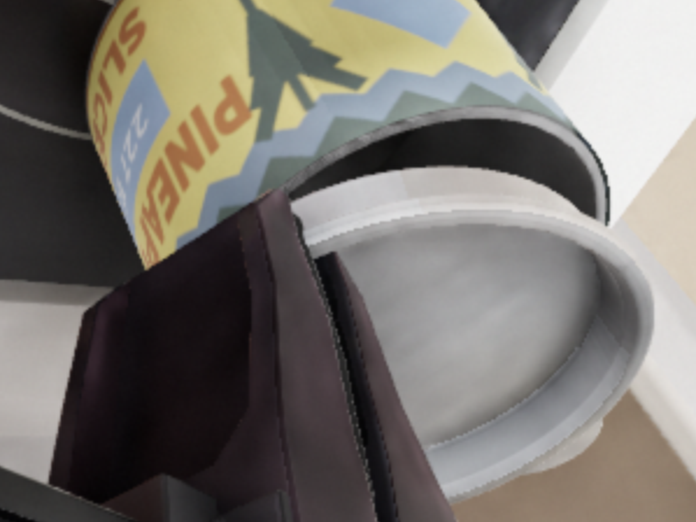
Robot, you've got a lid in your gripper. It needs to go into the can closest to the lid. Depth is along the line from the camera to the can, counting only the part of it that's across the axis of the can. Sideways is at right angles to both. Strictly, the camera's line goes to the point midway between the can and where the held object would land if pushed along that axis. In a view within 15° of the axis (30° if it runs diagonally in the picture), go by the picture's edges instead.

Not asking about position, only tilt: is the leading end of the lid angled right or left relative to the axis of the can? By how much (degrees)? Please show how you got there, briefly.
Leading end at (385, 331)
10 mm back along its center line: (404, 394)
If it were straight, that would be at (417, 389)
The difference has a component of 14.1 px left
At about 8.1 px/mm, that's 14.1 / 8.1 = 1.7 mm
Its tail end leans asin(1.7 / 10) = 10° that way, so its leading end points right
So: right, 10 degrees
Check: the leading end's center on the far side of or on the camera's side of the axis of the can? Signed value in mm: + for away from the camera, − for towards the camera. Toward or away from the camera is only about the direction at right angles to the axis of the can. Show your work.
Leading end at (385, 331), can at (406, 295)
Gap along the axis ≈ 8.8 mm
Pushed straight in, it lands at (359, 284)
Its miss has a component of 32.1 px towards the camera
Scale that way ≈ 4.51 px/mm
Offset = 32.1 / 4.51 = 7.1 mm
So: -7.1
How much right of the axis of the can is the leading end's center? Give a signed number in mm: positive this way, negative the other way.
-4.7
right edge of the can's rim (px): (595, 186)
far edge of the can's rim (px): (459, 393)
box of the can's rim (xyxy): [202, 120, 597, 435]
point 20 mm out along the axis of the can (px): (469, 403)
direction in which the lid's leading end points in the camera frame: [-0.21, -0.79, 0.58]
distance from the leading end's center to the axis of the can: 8.6 mm
